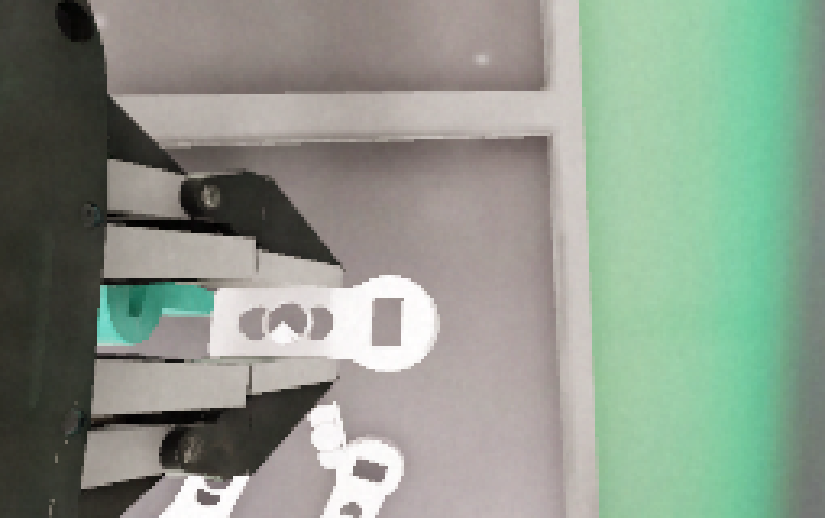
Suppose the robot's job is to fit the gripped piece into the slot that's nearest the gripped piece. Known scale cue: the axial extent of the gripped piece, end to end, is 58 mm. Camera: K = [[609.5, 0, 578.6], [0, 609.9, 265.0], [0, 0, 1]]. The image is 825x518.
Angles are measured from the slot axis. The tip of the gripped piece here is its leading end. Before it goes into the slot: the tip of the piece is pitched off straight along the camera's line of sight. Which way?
Away from the lens

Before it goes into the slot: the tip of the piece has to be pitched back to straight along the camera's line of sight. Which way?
Toward the lens

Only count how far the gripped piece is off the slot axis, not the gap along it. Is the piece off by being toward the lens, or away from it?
Toward the lens, 2.8 mm.

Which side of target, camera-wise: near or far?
Near.

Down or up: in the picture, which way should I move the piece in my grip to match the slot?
up
